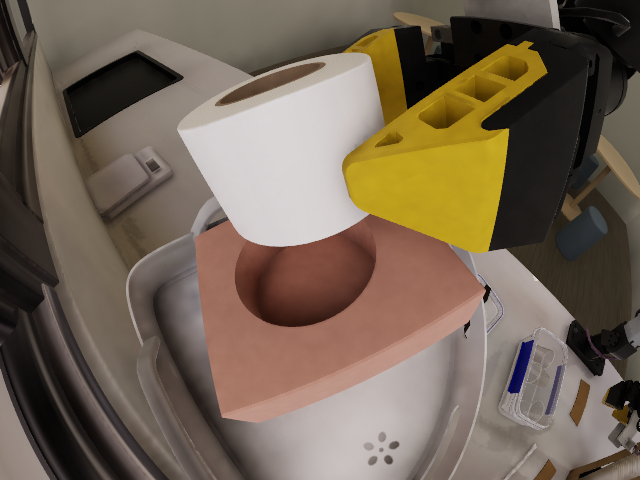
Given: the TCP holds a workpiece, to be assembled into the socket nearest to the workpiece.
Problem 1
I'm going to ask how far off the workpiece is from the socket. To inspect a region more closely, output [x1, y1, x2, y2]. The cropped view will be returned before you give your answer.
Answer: [200, 0, 590, 390]
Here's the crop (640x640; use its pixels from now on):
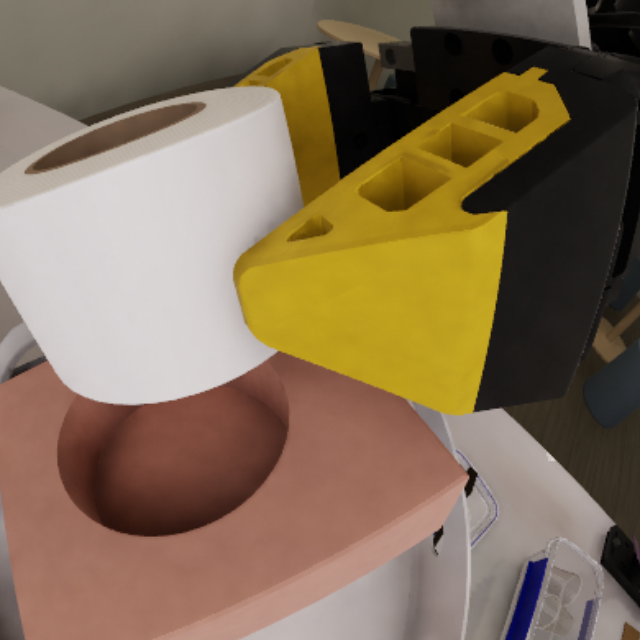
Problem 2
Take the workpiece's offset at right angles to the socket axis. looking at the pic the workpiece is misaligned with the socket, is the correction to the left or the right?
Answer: to the left
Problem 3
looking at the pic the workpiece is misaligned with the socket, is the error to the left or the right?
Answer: to the right
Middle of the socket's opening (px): (166, 421)
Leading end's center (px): (178, 304)
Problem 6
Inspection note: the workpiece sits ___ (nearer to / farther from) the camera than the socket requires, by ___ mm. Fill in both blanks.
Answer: Farther from, 7.7 mm
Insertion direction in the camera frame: [0.24, 0.61, 0.75]
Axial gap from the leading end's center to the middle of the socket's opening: 28.1 mm
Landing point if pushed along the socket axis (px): (205, 381)
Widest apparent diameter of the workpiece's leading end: 276 px
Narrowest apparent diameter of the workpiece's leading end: 147 px
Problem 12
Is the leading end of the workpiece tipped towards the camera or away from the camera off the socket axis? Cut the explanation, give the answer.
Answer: Towards
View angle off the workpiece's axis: 60°
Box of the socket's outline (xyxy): [56, 334, 289, 536]
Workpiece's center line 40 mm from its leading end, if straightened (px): (121, 146)
